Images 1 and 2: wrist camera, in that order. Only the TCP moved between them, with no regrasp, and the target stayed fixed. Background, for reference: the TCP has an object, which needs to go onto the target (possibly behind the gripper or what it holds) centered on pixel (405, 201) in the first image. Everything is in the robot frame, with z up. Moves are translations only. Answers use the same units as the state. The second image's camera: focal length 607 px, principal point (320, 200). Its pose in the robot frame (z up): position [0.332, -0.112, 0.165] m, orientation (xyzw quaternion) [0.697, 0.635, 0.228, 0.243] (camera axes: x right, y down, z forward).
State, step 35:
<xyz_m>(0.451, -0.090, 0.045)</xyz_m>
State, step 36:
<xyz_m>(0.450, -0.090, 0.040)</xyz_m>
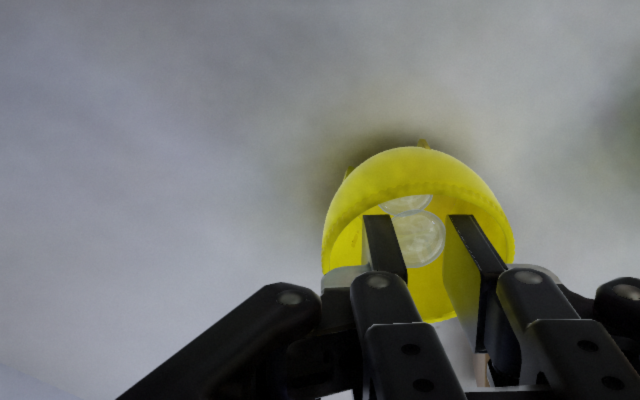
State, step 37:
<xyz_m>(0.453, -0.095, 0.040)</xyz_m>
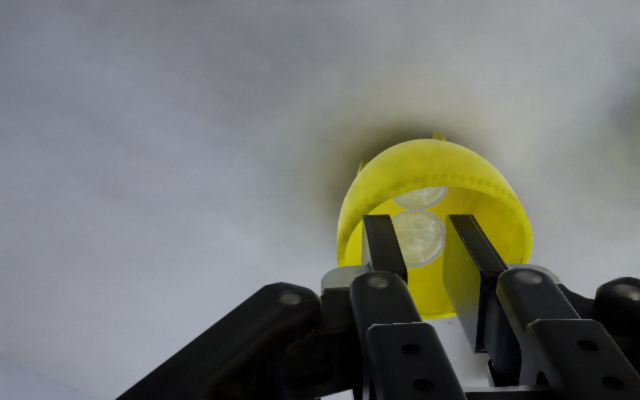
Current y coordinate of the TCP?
-0.095 m
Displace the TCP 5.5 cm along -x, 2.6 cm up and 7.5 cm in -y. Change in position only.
(-0.055, -0.075, 0.026)
